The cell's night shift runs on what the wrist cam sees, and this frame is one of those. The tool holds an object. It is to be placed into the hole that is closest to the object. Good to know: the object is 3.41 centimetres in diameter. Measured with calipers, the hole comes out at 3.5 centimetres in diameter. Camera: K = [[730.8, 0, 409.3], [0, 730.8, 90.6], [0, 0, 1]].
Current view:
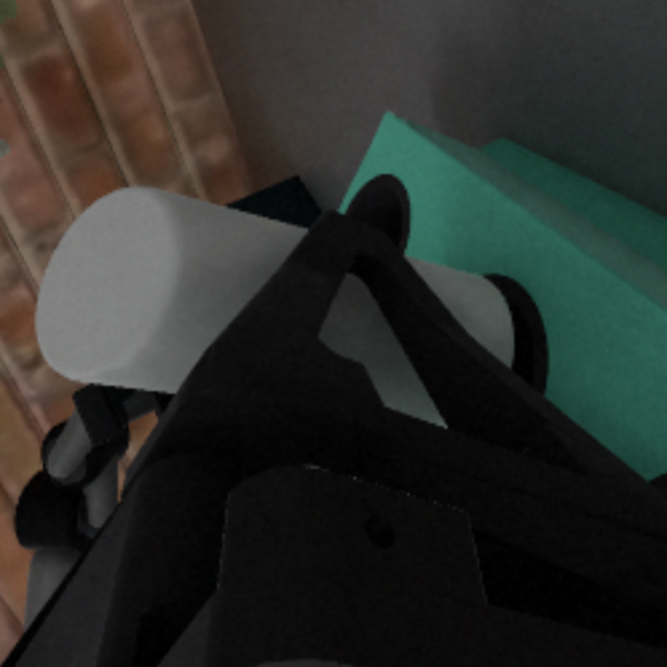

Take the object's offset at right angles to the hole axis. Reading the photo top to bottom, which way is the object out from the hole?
Toward the top
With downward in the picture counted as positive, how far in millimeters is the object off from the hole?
-3.0 mm
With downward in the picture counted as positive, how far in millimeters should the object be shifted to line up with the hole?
+3.0 mm
